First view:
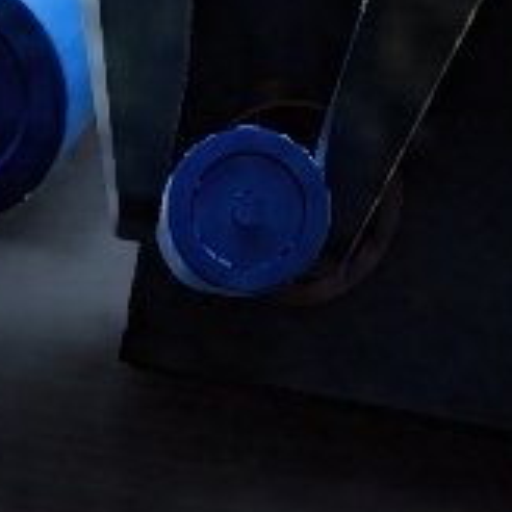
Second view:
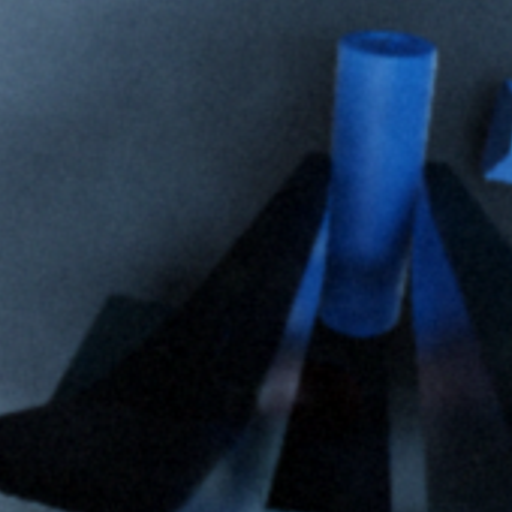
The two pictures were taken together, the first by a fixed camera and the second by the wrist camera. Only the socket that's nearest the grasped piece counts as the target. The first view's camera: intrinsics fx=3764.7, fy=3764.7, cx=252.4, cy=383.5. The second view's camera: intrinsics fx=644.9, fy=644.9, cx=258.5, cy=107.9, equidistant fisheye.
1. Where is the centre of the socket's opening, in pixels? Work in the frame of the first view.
[289, 192]

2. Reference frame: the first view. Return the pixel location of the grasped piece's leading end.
[227, 224]

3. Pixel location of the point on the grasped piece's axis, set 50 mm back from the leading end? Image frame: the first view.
[248, 211]

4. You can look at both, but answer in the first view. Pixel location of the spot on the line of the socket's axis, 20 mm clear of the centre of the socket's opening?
[285, 189]

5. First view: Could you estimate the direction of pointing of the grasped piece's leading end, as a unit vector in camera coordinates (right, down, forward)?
[-0.04, -0.02, 1.00]

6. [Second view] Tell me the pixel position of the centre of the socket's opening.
[313, 394]

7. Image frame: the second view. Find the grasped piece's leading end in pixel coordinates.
[357, 315]

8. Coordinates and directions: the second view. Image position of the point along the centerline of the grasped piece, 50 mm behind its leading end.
[387, 43]

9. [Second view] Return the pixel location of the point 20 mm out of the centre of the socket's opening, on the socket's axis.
[329, 314]

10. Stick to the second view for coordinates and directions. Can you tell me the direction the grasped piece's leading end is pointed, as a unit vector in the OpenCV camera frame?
[-0.02, 0.93, 0.37]

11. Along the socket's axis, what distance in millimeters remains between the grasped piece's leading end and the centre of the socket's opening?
17.2 mm

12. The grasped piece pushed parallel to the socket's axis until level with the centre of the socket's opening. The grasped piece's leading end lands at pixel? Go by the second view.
[341, 382]

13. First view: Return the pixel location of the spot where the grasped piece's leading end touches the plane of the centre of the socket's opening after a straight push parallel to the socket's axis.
[233, 225]

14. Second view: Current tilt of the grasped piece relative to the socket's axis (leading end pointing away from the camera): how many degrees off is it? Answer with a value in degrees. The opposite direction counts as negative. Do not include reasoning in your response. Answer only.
2

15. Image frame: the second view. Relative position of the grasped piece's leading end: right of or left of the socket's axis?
right

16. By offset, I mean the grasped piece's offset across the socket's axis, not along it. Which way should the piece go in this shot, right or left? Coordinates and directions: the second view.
It should go left.

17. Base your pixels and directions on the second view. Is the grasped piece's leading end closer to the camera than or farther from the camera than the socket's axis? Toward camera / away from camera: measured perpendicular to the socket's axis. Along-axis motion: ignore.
farther

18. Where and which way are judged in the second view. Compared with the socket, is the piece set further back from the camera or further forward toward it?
Further back

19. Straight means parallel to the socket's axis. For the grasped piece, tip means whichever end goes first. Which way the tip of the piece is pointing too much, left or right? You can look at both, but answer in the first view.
It points too much to the left.

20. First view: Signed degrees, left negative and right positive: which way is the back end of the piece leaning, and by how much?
+4°
